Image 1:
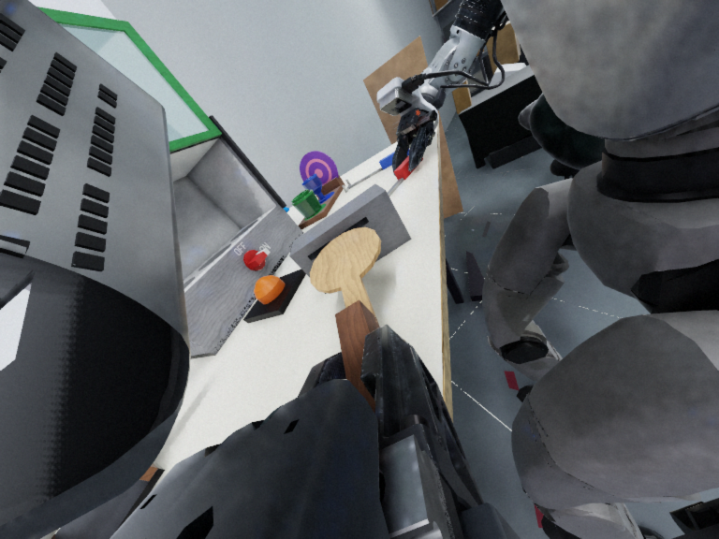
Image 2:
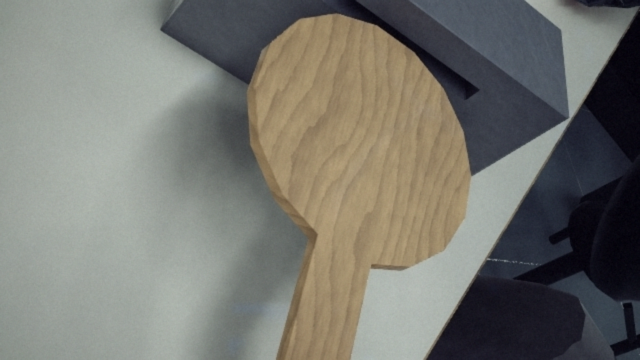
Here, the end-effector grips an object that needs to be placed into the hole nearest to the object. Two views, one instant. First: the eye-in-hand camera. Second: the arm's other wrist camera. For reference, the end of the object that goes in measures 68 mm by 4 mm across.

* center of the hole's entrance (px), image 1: (337, 239)
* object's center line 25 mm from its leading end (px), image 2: (374, 110)
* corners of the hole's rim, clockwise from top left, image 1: (307, 256), (365, 216), (369, 221), (311, 260)
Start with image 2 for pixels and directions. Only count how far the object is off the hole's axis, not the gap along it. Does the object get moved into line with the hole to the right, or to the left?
left
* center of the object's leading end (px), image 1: (337, 238)
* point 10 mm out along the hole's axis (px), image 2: (381, 56)
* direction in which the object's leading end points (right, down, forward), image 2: [0.22, -0.82, 0.53]
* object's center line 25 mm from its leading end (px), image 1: (341, 252)
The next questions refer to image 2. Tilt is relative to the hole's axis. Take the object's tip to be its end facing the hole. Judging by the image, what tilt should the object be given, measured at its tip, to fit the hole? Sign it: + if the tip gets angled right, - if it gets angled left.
-5°
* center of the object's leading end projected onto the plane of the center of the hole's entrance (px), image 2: (392, 30)
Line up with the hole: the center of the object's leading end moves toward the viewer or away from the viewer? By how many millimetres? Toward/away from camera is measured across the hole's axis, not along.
away, 1.2 mm
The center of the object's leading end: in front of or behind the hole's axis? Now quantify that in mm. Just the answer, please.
in front, 1.2 mm
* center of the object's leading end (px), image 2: (391, 41)
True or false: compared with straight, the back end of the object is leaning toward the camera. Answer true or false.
false
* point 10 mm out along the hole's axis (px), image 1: (338, 243)
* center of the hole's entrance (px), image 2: (384, 32)
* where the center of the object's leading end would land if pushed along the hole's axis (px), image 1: (337, 237)
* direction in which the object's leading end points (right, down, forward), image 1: [-0.22, -0.58, 0.78]
